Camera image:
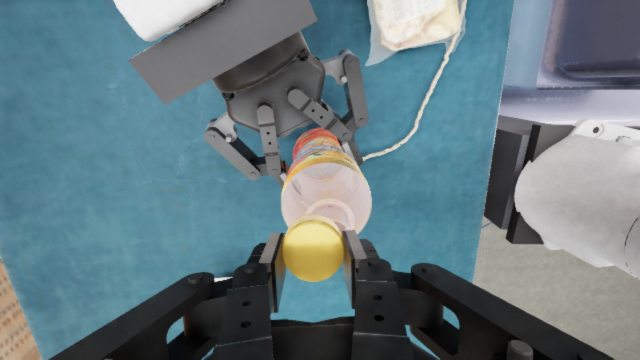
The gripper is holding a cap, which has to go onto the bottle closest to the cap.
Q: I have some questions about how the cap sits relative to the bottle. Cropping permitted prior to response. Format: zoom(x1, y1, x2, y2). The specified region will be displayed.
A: zoom(250, 170, 380, 300)
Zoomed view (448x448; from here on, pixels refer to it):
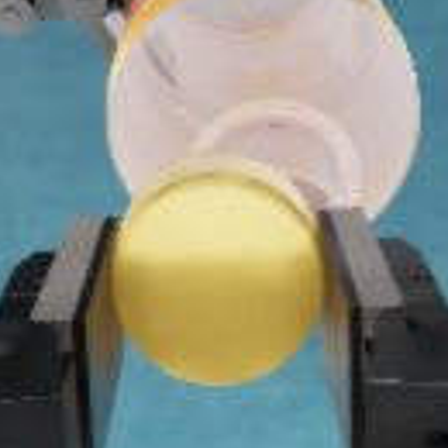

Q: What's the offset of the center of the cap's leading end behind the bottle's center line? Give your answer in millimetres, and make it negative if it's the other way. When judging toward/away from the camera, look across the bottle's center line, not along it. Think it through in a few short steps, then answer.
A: Leading end at (218, 247), bottle at (278, 237)
Gap along the axis ≈ 7.3 mm
Pushed straight on, it lands at (218, 224)
Its miss has a component of 15.2 px toward the viewer
Scale that way ≈ 5.46 px/mm
Offset = 15.2 / 5.46 = 2.8 mm
Final answer: -2.8

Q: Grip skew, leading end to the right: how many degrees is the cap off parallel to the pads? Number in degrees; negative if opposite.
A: 0

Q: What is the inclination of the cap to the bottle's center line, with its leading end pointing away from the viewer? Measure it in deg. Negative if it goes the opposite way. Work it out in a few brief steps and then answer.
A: Leading end at (218, 247)
20 mm back along its center line: (218, 281)
If it were straight, that would be at (217, 320)
The difference has a component of 35.2 px toward the viewer
At about 6.34 px/mm, that's 35.2 / 6.34 = 5.6 mm
Its back end leans asin(5.6 / 20) = 16° that way, so its leading end points away from the viewer
Final answer: 16

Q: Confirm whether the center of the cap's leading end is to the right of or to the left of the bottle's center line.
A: Left

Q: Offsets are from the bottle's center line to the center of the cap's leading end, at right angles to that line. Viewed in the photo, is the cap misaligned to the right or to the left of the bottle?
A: Left

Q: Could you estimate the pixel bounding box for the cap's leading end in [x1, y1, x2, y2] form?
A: [120, 150, 315, 343]

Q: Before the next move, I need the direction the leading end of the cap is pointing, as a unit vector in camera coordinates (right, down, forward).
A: [-0.03, -0.03, 1.00]

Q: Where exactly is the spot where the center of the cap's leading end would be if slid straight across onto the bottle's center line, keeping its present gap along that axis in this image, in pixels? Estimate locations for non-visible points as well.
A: (280, 259)
